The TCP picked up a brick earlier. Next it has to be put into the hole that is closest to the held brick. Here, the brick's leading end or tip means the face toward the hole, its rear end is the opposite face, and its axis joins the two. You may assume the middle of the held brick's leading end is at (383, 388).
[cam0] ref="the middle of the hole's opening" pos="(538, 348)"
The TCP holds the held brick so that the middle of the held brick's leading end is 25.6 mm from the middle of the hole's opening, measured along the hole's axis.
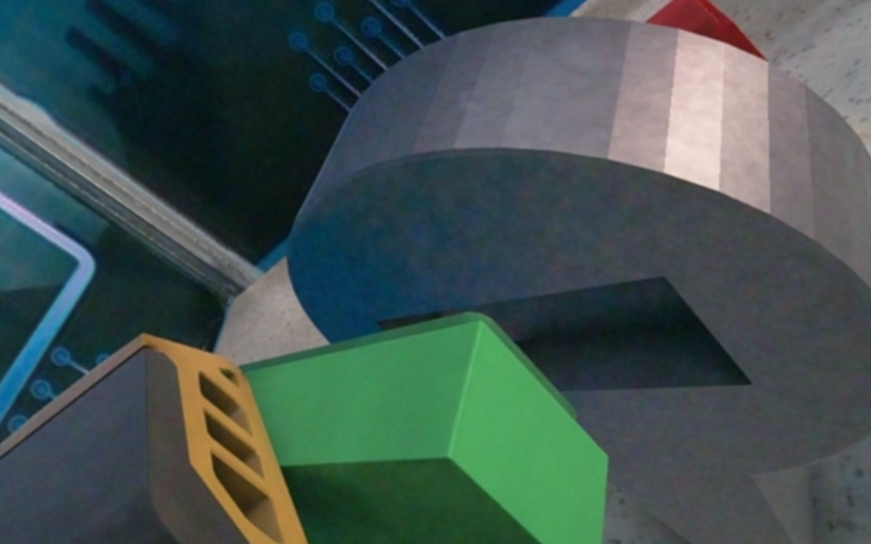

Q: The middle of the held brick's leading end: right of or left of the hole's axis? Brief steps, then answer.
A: Leading end at (383, 388), hole at (538, 348)
Gap along the axis ≈ 25.6 mm
Pushed straight in, it lands at (424, 270)
Its miss has a component of 130.5 px left
Scale that way ≈ 5.29 px/mm
Offset = 130.5 / 5.29 = 24.7 mm
=> Left
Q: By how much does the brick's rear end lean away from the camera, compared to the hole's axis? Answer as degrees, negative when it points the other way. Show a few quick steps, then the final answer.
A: If it were straight, the brick would be seen about 68° from end-on
It's seen about 61° from end-on
Its rear end leans 68 - 61 = 7° closer to the camera, so its leading end points farther from the camera
=> -7
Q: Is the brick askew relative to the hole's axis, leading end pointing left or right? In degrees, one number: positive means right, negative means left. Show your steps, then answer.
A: Leading end at (383, 388)
20 mm back along its center line: (346, 499)
If it were straight, that would be at (343, 503)
The difference has a component of 2.4 px right
At about 6.59 px/mm, that's 2.4 / 6.59 = 0.4 mm
Its rear end leans asin(0.4 / 20) = 1° that way, so its leading end points left
=> -1
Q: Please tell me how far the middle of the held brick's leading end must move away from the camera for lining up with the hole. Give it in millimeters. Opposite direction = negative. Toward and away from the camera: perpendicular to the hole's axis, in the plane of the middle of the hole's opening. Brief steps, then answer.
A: Leading end at (383, 388), hole at (538, 348)
Gap along the axis ≈ 25.6 mm
Pushed straight in, it lands at (424, 270)
Its miss has a component of 43.1 px closer to the camera
Scale that way ≈ 2.62 px/mm
Offset = 43.1 / 2.62 = 16.5 mm
=> 16.5
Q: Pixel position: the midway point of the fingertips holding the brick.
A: (278, 420)
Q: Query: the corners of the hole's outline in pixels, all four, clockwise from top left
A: (373, 321), (664, 275), (754, 385), (458, 395)
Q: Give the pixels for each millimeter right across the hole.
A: 5.3
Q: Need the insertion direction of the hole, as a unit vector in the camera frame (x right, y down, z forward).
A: [0.38, -0.74, 0.55]
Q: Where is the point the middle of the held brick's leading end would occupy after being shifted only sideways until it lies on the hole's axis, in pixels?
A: (512, 470)
